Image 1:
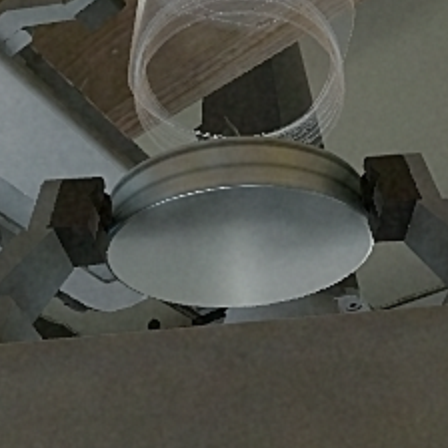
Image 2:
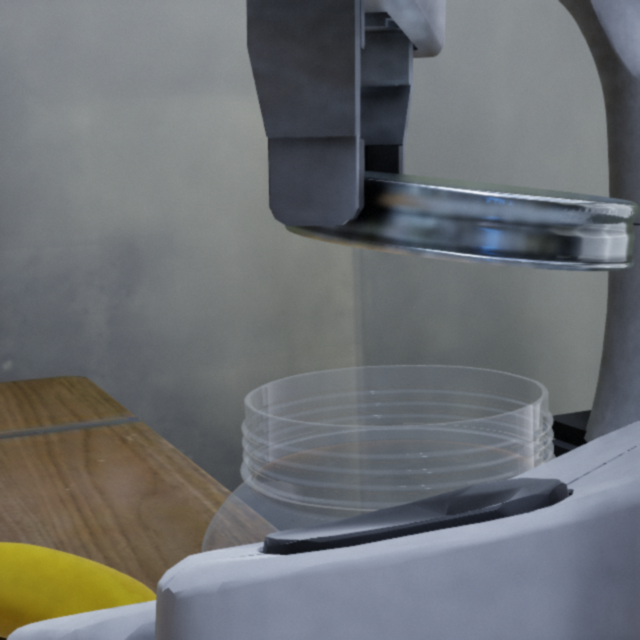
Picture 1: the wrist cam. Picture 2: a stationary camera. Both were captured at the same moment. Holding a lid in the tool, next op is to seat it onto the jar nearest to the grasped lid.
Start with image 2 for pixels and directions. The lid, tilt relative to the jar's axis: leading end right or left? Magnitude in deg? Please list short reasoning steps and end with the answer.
Leading end at [456, 245]
10 mm back along its center line: [461, 204]
If it were straight, that would be at [455, 204]
The difference has a component of 5.8 px right
At about 4.17 px/mm, that's 5.8 / 4.17 = 1.4 mm
Its rear end leans asin(1.4 / 10) = 8° that way, so its leading end points left
So: left, 8°

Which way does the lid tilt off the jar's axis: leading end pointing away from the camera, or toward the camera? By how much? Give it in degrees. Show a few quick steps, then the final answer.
If it were straight, the lid would be seen about 86° from end-on
It's seen about 86° from end-on
Its rear end leans 86 - 86 = 0°
So: 0°

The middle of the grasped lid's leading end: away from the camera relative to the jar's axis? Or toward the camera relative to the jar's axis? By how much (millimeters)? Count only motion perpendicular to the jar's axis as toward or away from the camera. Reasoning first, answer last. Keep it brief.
Image 2: leading end at [456, 245], jar at [394, 391]
Image 1: leading end at [238, 215], jar at [241, 104]
Let g be the gap along the axis, d the offset away from image 2's camera, and s the offset to the right in image 2
s ≈ 16.1 mm
In image 2 it looks 35.0 mm out along the axis: 0.98 g + 0.2 d - 0.01 s = 35.0
In image 1 it looks -3.4 mm across the axis (right is positive): 1.0 d + 0.08 s = -3.4
Solving: g = 36.8 mm, d = -4.7 mm
So: toward, 4.7 mm

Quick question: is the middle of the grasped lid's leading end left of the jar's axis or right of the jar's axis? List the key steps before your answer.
Leading end at [456, 245], jar at [394, 391]
Gap along the axis ≈ 36.8 mm
Pushed straight on, it lands at [459, 394]
Its miss has a component of 64.6 px right
Scale that way ≈ 4.02 px/mm
Offset = 64.6 / 4.02 = 16.1 mm
So: right

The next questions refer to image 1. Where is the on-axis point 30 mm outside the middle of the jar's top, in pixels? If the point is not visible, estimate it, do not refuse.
[245, 165]

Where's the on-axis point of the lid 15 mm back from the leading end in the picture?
[241, 259]

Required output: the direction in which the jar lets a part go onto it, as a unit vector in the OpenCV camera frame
[-0.06, -0.65, 0.76]

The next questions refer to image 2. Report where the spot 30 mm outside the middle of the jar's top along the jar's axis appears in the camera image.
[391, 273]

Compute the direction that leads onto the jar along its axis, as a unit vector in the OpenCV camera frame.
[0.04, 0.99, 0.14]

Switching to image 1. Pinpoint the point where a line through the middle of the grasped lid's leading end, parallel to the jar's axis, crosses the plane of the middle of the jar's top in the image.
[235, 138]

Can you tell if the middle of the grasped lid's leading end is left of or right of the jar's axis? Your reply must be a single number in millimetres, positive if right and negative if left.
-3.2
